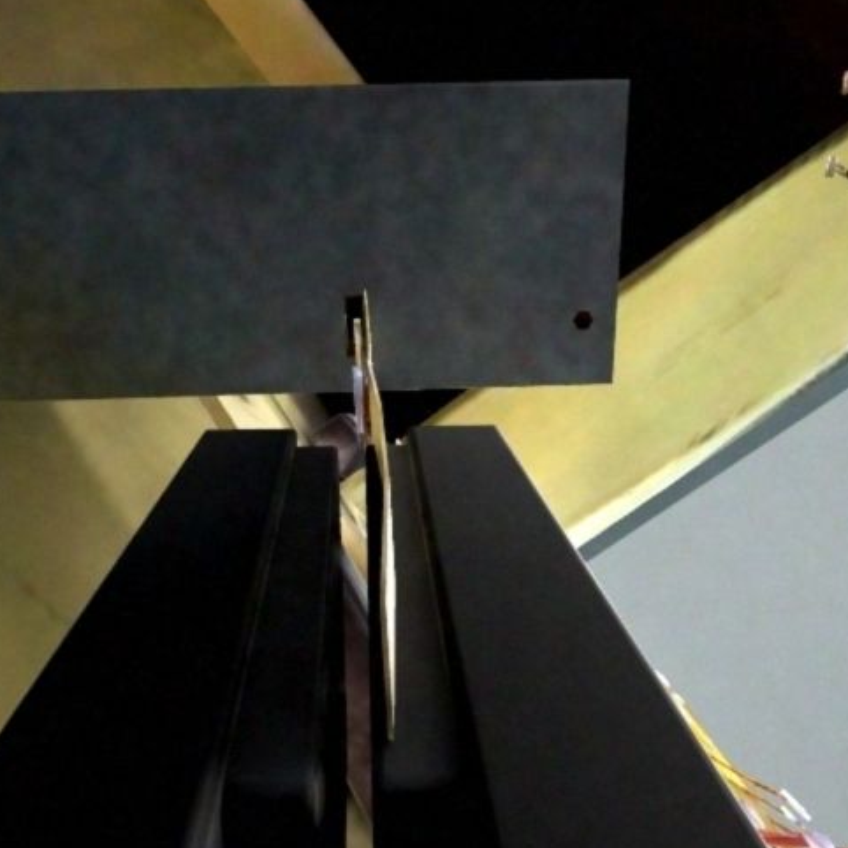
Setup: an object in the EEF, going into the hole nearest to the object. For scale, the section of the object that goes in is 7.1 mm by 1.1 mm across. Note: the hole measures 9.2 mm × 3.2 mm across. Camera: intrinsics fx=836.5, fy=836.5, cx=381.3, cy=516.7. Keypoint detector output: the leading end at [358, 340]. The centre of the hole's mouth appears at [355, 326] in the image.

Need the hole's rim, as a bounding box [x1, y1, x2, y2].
[345, 297, 366, 355]
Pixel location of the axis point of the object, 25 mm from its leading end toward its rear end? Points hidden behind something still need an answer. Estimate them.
[360, 372]
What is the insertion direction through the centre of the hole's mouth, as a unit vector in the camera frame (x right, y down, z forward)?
[-0.04, -0.29, 0.96]
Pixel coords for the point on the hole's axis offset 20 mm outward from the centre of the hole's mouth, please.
[356, 337]
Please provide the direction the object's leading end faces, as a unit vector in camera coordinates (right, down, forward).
[-0.04, -0.37, 0.93]
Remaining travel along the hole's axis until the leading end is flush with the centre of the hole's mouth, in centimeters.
Unclear when looking along the axis: about 0.00 to 0.60 cm. A look from the side would help.
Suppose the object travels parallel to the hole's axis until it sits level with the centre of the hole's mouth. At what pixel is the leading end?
[357, 338]
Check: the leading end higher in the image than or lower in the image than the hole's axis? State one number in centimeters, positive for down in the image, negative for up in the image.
0.20
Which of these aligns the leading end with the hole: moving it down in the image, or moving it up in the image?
up
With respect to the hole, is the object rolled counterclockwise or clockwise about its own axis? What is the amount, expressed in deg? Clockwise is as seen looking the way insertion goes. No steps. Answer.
counterclockwise, 1.7°
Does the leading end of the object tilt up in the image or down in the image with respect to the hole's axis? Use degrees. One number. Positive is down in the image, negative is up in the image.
-4.8
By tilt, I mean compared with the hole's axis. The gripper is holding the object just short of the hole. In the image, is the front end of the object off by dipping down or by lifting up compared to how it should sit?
up
